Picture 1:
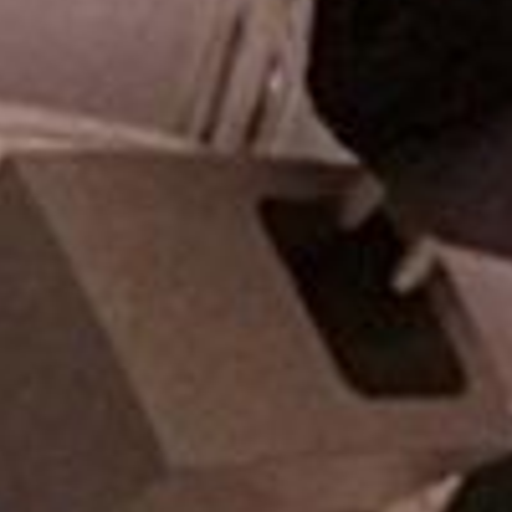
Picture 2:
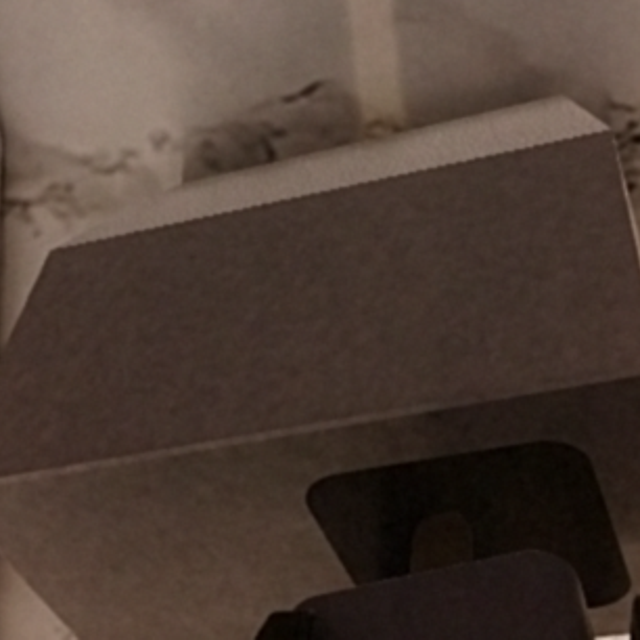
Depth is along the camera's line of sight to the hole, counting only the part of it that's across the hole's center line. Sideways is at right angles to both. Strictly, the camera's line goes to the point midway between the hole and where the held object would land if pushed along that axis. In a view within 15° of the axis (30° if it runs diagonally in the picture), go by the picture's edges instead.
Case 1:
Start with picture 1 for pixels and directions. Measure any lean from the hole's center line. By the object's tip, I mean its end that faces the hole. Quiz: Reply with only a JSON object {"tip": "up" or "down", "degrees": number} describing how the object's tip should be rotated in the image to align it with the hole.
{"tip": "up", "degrees": 14}
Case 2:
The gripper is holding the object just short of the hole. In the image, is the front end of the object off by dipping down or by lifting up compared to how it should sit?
down
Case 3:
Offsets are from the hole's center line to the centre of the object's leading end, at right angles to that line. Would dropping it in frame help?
Yes
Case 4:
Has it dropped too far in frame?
No
